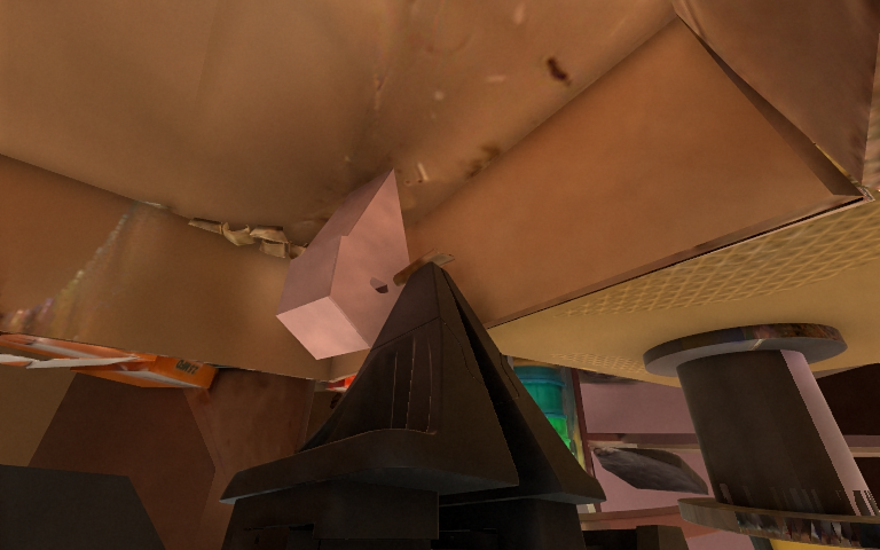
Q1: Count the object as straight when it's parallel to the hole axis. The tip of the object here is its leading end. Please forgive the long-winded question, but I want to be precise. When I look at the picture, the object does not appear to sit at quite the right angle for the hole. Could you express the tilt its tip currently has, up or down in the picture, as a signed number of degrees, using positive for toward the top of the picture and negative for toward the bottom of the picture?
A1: -7°
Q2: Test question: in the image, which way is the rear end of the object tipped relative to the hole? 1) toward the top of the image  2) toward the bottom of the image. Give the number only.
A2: 1
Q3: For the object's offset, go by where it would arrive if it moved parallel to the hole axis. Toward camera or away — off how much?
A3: 7 mm away from the camera.
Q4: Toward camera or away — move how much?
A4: 7 mm toward the camera.
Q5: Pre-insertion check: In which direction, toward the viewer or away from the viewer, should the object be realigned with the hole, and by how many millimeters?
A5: Toward the viewer, 7 mm
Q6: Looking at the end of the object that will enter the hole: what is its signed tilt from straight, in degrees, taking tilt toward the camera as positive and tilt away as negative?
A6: 19°
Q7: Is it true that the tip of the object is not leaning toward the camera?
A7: No
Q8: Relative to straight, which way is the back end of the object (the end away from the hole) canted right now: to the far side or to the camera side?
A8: Far side
